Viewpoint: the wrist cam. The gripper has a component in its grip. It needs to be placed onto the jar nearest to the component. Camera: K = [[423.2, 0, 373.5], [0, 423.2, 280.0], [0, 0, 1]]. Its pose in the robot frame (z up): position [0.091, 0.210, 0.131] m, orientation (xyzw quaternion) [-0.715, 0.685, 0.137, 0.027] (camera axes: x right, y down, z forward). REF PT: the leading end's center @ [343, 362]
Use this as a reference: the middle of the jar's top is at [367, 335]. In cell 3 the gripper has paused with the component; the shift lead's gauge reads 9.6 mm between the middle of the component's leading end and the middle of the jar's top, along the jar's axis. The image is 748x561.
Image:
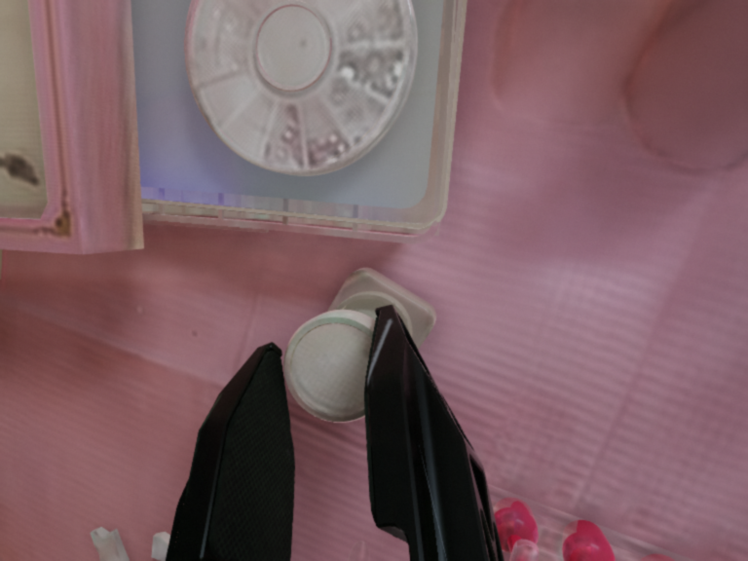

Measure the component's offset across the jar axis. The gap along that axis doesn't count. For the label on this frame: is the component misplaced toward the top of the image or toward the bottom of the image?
Bottom
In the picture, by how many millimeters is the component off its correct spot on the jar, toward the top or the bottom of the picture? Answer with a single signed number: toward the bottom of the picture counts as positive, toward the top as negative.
+5.5 mm
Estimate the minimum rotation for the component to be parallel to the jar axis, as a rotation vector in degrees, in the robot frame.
[-1, -1, 0]
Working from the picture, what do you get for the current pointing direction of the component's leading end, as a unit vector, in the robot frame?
[-0.02, 0.02, -1.00]
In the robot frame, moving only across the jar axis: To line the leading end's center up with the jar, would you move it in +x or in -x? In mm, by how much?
+x, 5.6 mm
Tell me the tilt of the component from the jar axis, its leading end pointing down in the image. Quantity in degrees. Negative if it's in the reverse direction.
1
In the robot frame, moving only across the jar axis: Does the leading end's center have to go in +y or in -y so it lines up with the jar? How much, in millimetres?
-y, 4.3 mm
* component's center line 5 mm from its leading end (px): [337, 368]
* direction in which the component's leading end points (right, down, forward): [0.21, -0.13, 0.97]
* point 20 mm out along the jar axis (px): [347, 356]
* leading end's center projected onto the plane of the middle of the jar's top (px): [352, 351]
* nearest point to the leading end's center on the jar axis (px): [358, 344]
